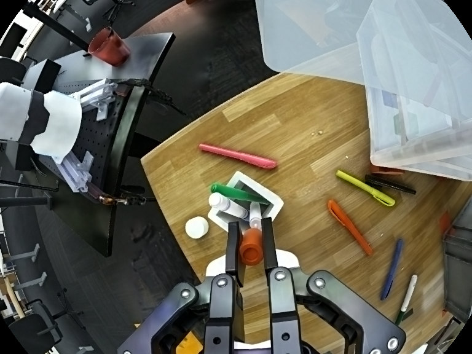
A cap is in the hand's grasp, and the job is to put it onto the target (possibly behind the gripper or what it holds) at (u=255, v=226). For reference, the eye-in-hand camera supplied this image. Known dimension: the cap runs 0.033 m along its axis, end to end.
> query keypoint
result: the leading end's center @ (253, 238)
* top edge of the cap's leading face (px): (253, 227)
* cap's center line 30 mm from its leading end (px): (251, 253)
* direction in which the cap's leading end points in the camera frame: [0.13, 0.03, 0.99]
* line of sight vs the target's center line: 13°
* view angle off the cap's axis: 17°
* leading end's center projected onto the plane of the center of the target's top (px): (257, 222)
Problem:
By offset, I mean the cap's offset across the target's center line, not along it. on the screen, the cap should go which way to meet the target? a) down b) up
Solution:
a
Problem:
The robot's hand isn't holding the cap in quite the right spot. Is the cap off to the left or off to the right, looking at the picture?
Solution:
It's off to the right.
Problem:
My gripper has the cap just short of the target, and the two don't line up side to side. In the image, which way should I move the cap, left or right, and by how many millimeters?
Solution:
Left, 2.0 mm
